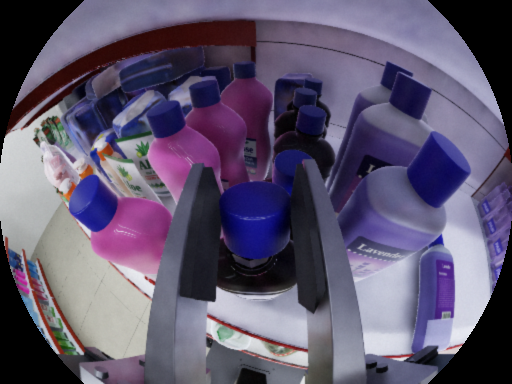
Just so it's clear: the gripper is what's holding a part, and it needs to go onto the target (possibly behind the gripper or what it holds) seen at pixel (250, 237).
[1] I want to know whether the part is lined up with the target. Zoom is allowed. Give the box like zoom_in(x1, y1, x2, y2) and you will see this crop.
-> zoom_in(190, 150, 320, 280)
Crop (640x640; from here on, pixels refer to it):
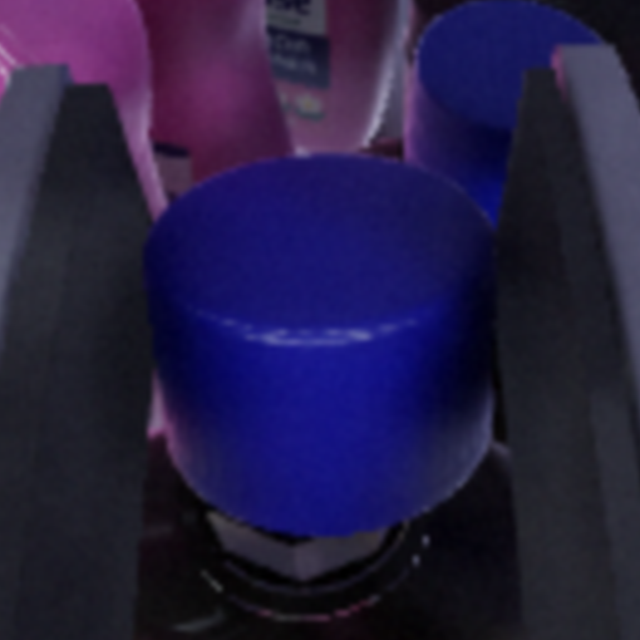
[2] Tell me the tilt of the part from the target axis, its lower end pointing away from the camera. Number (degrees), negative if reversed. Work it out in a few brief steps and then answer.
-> Lower end at [328, 412]
10 mm back along its center line: [323, 321]
If it were straight, that would be at [325, 359]
The difference has a component of 42.8 px further from the camera
At about 11.03 px/mm, that's 42.8 / 11.03 = 3.9 mm
Its upper end leans asin(3.9 / 10) = 23° that way, so its lower end points nearer to the camera
=> -23
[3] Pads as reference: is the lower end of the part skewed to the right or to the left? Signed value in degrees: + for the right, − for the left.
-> 0
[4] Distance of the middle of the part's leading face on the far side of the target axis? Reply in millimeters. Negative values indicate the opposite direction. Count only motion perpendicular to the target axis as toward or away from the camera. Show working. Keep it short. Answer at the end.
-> Lower end at [328, 412], target at [295, 431]
Gap along the axis ≈ 8.9 mm
Pushed straight on, it lands at [330, 449]
Its miss has a component of 21.6 px nearer to the camera
Scale that way ≈ 9.43 px/mm
Offset = 21.6 / 9.43 = 2.3 mm
=> -2.3
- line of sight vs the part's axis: 47°
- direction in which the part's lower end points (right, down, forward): [0.04, 0.87, 0.49]
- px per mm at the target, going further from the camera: 9.3
